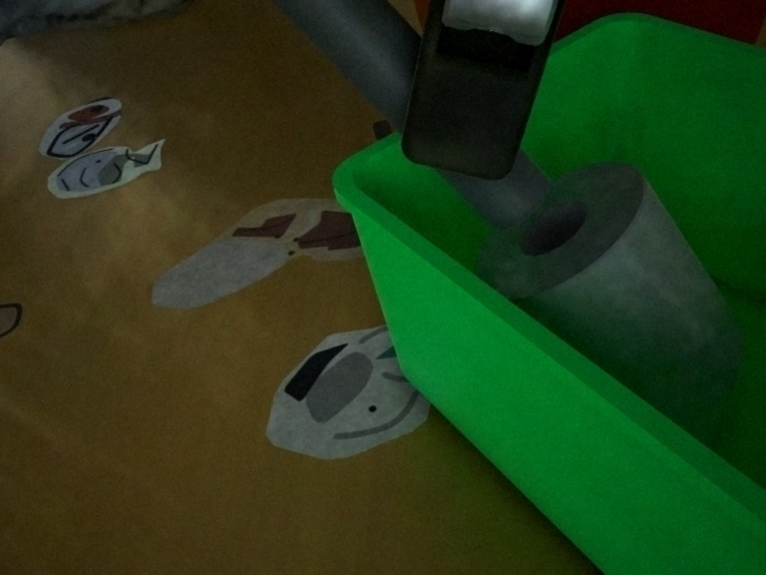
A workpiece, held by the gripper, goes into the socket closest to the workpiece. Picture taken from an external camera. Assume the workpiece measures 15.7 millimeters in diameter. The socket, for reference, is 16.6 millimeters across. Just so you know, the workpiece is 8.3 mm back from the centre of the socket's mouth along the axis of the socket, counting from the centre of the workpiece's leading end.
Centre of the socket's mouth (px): (552, 227)
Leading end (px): (523, 207)
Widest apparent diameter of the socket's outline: 80 px
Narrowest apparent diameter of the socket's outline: 37 px
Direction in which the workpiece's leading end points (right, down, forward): [0.70, 0.65, 0.29]
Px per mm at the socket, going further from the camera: 2.2
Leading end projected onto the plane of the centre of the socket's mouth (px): (544, 234)

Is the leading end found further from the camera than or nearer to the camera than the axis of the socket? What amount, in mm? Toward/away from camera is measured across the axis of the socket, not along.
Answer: 0.0 mm

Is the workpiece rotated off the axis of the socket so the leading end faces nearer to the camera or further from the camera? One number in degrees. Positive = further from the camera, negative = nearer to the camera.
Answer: -5.1

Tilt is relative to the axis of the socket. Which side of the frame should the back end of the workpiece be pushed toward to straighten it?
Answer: Right

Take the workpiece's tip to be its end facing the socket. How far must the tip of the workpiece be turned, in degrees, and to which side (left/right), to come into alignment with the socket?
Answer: 5.4 degrees, left
